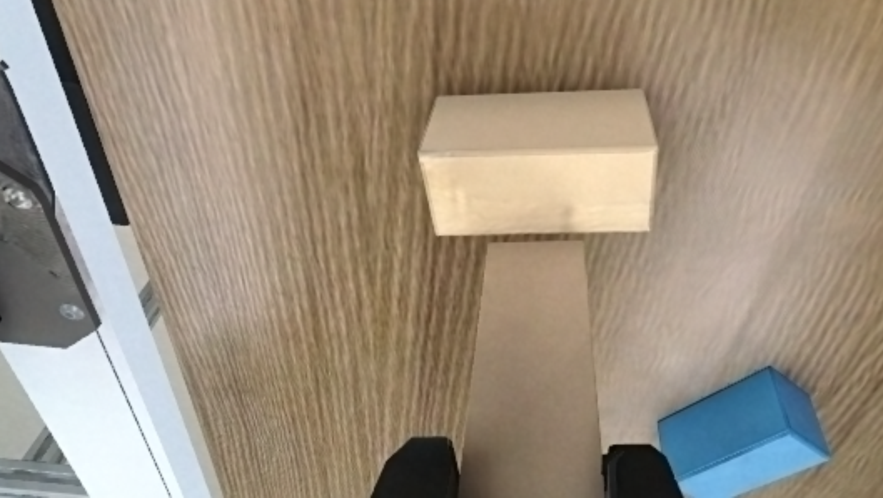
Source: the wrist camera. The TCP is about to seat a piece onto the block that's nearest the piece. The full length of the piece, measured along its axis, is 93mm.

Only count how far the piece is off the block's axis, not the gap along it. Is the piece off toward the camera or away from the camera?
away from the camera
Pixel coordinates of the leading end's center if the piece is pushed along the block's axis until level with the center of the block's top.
(537, 261)
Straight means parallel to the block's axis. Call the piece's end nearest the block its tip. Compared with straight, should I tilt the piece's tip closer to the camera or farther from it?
Closer to the camera.
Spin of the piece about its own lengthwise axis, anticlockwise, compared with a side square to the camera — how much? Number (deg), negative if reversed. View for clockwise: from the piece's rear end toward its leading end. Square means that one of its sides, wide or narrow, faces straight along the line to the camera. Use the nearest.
4.6
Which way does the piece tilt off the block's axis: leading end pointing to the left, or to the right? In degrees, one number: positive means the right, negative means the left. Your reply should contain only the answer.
0.2
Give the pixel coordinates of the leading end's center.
(537, 267)
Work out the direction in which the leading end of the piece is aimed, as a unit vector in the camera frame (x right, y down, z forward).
[0.04, -0.42, 0.91]
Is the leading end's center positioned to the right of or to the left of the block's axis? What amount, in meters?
0.000 m
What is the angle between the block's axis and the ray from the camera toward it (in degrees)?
40.5 degrees
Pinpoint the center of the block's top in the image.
(539, 195)
